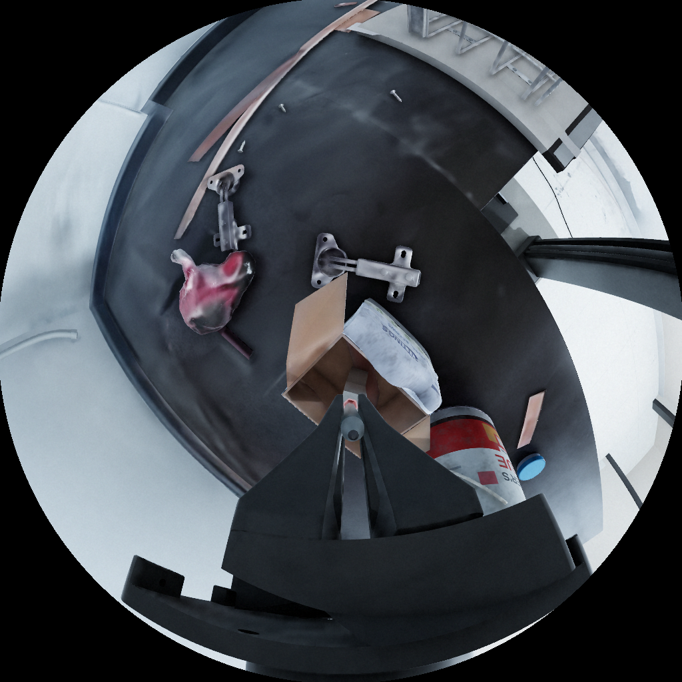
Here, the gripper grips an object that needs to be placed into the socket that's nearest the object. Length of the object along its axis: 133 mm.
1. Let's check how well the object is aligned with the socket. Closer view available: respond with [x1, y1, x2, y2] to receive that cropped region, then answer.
[290, 380, 390, 480]
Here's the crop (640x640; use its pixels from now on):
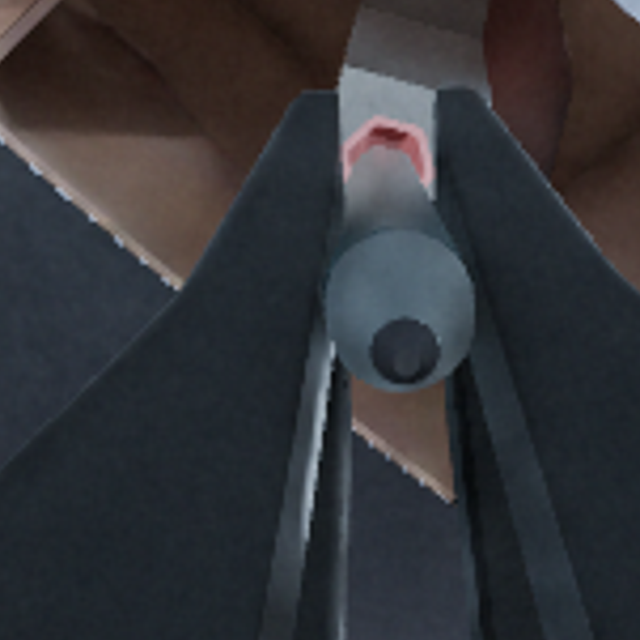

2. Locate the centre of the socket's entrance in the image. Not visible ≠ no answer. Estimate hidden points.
(386, 163)

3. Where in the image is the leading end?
(383, 177)

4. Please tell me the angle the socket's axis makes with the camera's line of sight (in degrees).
15.9°

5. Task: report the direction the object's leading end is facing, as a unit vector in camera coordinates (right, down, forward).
[0.03, 0.22, 0.98]

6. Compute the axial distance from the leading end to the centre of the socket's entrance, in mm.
15.2 mm

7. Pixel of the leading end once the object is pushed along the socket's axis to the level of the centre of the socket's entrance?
(386, 147)

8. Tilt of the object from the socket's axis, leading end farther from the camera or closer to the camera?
Farther

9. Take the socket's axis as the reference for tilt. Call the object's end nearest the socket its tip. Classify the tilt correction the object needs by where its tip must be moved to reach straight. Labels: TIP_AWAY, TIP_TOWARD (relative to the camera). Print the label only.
TIP_TOWARD

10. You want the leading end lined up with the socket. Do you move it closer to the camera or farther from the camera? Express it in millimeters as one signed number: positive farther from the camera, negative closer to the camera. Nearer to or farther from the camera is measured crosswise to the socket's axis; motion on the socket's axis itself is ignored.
2.4

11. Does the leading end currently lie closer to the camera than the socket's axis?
Yes

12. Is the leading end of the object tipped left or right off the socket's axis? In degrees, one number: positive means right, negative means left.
-0.9
